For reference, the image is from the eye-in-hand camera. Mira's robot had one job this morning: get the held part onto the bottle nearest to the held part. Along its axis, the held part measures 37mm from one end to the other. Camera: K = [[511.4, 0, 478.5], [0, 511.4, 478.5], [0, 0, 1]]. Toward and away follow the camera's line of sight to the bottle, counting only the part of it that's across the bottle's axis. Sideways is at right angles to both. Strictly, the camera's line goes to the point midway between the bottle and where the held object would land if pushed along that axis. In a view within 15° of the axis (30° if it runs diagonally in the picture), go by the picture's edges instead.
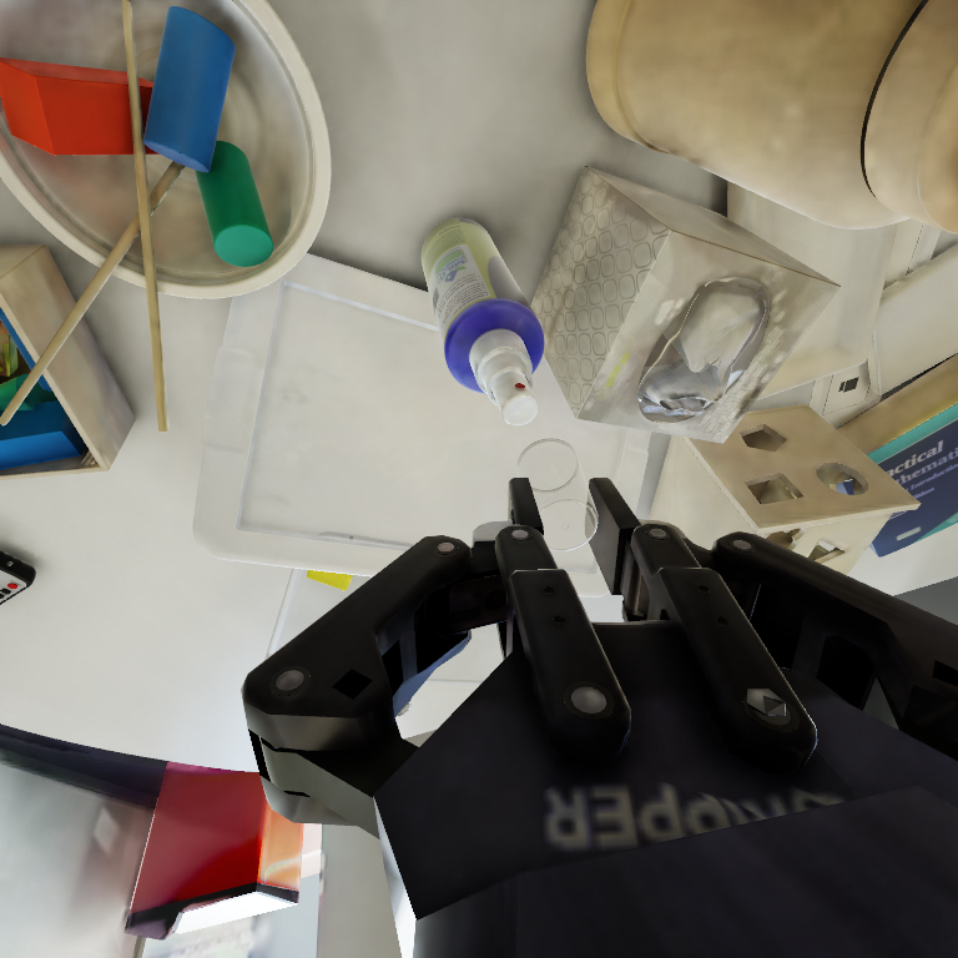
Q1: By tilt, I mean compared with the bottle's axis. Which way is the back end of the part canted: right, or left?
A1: It's canted left.
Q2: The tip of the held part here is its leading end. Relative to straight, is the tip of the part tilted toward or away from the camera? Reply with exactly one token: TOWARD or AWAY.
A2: AWAY
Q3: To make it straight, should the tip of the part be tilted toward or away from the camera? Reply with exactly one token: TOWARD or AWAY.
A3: TOWARD
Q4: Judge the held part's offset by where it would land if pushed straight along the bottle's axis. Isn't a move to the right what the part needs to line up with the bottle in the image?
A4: No
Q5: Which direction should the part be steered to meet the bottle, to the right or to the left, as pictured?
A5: It should be steered to the left.
